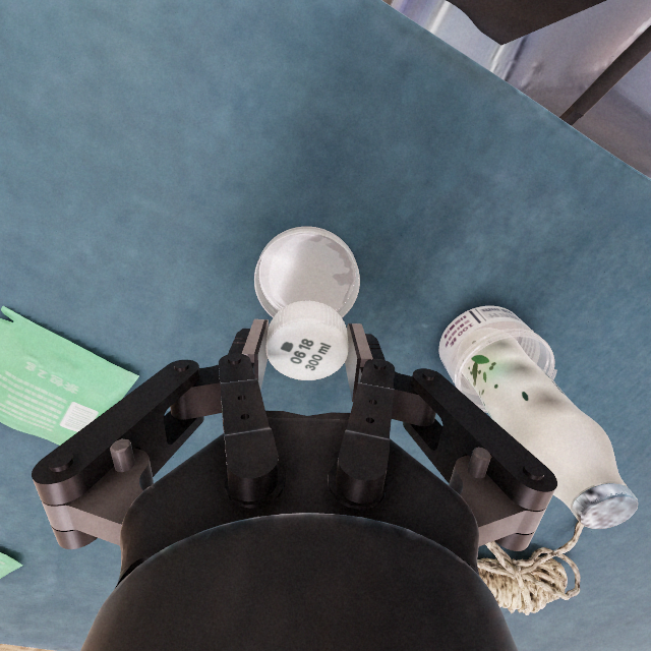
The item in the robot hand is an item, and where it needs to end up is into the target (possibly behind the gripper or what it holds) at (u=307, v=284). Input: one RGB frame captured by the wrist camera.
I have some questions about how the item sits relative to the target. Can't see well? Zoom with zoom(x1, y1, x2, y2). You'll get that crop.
zoom(120, 180, 360, 420)
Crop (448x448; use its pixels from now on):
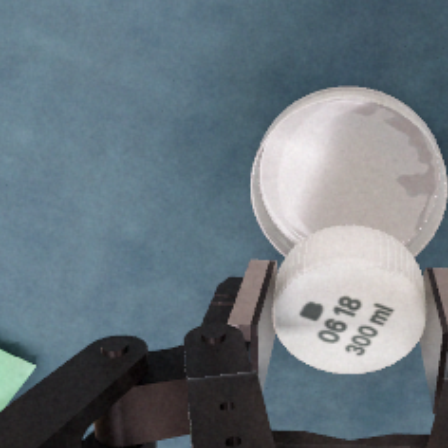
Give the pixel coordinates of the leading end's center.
(350, 281)
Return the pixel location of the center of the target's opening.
(349, 194)
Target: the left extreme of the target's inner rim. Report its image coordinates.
(252, 192)
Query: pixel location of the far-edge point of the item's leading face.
(349, 332)
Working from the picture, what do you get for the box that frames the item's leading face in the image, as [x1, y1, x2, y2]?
[280, 224, 419, 332]
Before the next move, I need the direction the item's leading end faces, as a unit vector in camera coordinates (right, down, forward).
[-0.02, -0.62, 0.79]
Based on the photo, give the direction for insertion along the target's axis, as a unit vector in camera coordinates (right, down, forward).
[-0.04, -0.48, 0.87]
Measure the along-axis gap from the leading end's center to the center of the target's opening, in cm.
2.67
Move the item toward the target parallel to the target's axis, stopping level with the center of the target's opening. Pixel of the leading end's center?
(351, 239)
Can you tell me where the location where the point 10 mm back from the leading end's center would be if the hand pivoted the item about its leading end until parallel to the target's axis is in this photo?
(350, 300)
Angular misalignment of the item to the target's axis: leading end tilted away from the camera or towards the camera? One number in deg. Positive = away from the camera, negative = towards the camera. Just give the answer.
-9
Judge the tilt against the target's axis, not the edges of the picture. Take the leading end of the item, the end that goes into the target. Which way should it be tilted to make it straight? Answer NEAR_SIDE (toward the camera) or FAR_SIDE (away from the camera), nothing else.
FAR_SIDE
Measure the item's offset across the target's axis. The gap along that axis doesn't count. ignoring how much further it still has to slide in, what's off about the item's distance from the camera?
it's too far
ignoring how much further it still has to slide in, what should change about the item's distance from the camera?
make it closer
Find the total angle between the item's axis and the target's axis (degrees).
9
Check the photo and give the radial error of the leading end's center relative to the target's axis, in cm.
1.54
